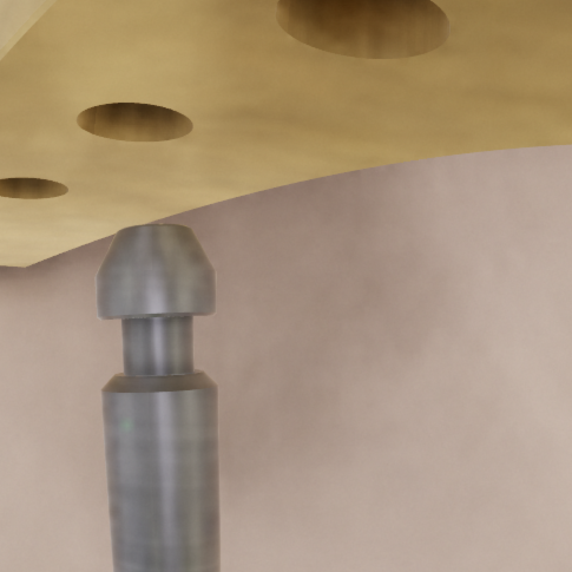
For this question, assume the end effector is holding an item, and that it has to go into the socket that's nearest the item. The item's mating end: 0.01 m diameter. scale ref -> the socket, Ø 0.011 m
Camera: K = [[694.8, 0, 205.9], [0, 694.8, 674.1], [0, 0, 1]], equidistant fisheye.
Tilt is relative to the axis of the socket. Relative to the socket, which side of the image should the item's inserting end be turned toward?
Right
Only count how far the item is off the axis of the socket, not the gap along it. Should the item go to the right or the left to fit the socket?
It should go to the left.
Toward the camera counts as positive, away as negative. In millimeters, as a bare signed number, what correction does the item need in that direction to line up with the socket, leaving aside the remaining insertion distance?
-8.4
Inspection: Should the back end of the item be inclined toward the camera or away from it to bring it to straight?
The back end should be inclined 5° toward the camera.
